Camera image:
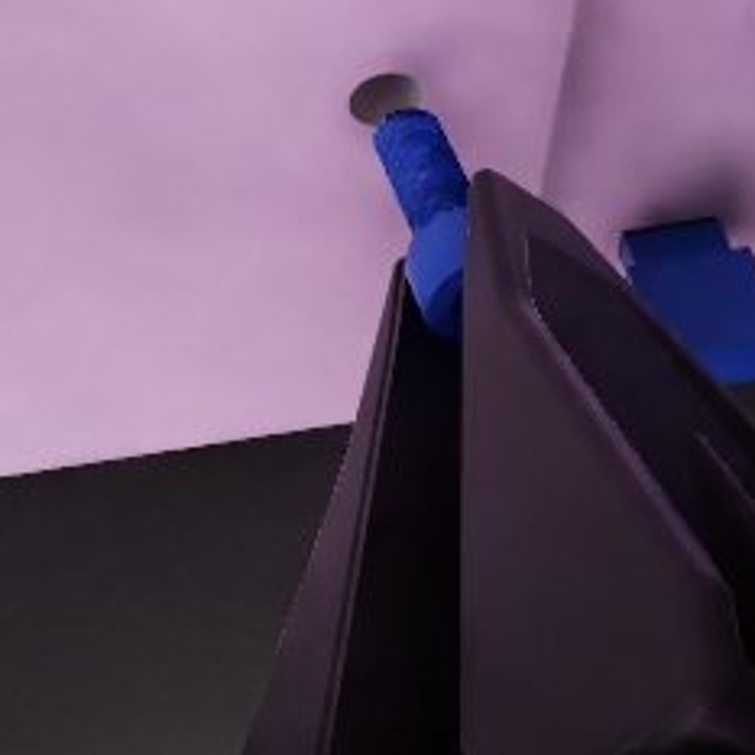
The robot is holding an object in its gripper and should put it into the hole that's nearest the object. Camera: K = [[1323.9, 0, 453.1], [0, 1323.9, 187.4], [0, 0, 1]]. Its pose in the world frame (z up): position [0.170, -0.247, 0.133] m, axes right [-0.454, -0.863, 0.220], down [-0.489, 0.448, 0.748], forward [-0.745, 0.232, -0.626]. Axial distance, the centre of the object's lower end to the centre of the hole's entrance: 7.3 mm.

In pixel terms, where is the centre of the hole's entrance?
[386, 101]
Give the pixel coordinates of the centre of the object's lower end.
[405, 132]
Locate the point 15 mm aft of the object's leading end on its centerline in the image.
[445, 215]
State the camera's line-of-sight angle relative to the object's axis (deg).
43.4
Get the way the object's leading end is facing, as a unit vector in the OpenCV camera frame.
[-0.32, -0.65, 0.69]
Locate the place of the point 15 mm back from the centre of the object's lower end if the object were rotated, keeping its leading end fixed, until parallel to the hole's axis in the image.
[432, 228]
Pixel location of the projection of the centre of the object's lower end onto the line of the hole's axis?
[398, 144]
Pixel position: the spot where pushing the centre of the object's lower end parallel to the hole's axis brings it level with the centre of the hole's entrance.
[394, 89]
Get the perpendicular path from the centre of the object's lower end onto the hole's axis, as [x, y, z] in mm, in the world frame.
[-1.2, 1.8, 0.0]
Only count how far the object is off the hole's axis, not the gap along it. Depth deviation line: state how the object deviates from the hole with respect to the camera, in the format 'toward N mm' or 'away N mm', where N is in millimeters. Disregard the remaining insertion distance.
toward 1.7 mm
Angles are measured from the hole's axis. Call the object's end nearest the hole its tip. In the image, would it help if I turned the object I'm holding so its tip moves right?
Yes
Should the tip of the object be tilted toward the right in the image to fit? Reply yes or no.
yes
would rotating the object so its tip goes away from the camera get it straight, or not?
no
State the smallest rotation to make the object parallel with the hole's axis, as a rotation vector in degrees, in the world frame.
[-8, -3, 0]
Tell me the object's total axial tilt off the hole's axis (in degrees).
8.6
